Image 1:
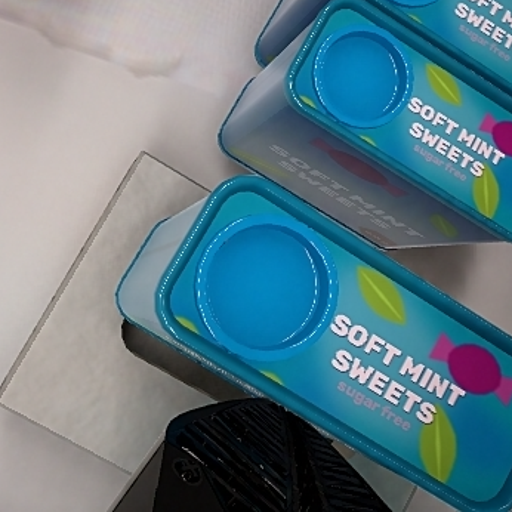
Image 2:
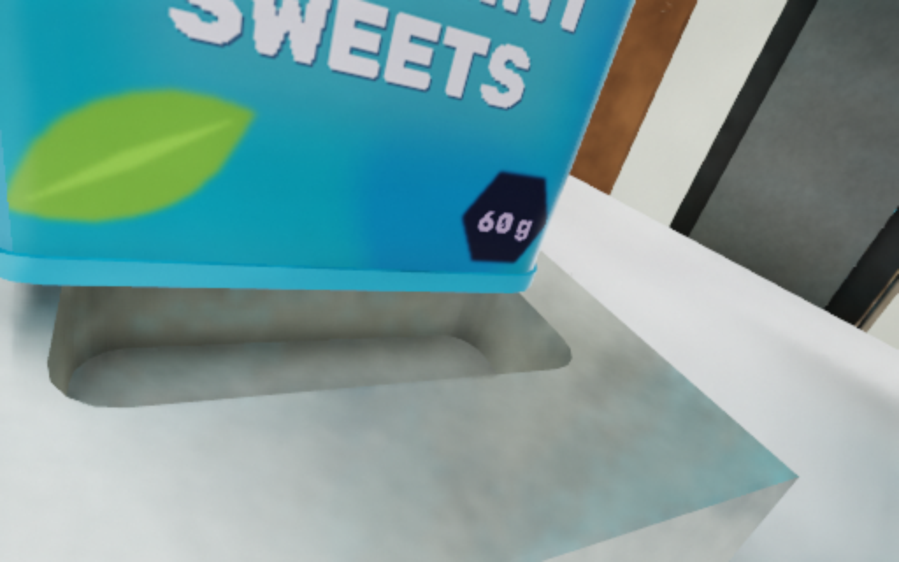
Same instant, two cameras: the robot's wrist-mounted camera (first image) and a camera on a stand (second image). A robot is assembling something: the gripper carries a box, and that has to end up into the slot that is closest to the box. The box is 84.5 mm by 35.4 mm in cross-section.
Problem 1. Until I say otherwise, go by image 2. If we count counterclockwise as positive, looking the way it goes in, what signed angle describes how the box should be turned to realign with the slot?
1.6°
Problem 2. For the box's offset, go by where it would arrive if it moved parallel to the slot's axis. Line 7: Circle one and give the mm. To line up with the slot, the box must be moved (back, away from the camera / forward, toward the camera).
Forward, toward the camera, 1.3 mm
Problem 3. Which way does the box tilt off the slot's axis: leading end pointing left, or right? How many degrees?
0.9 degrees right
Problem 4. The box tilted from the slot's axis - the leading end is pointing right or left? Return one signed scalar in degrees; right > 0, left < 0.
+0.9
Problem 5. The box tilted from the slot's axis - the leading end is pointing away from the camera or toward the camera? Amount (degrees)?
1.2 degrees toward
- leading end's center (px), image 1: (251, 327)
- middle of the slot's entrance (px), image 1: (261, 353)
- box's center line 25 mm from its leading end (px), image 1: (272, 331)
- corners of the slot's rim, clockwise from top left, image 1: (173, 231), (402, 365), (346, 473), (109, 341)
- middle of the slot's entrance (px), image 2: (351, 312)
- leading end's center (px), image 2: (302, 237)
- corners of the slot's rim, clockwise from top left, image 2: (69, 249), (493, 265), (590, 366), (36, 416)
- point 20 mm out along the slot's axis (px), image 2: (374, 215)
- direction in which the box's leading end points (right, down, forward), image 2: [-0.27, 0.86, 0.43]
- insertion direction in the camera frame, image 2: [-0.28, 0.85, 0.45]
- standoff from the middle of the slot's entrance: 12.5 mm
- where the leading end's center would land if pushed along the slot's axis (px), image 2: (291, 297)
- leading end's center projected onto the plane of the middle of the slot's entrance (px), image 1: (242, 325)
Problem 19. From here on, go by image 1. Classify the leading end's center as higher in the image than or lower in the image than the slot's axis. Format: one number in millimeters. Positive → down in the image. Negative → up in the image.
-9.4
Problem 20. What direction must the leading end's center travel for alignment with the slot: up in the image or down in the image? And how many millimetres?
9.4 mm down
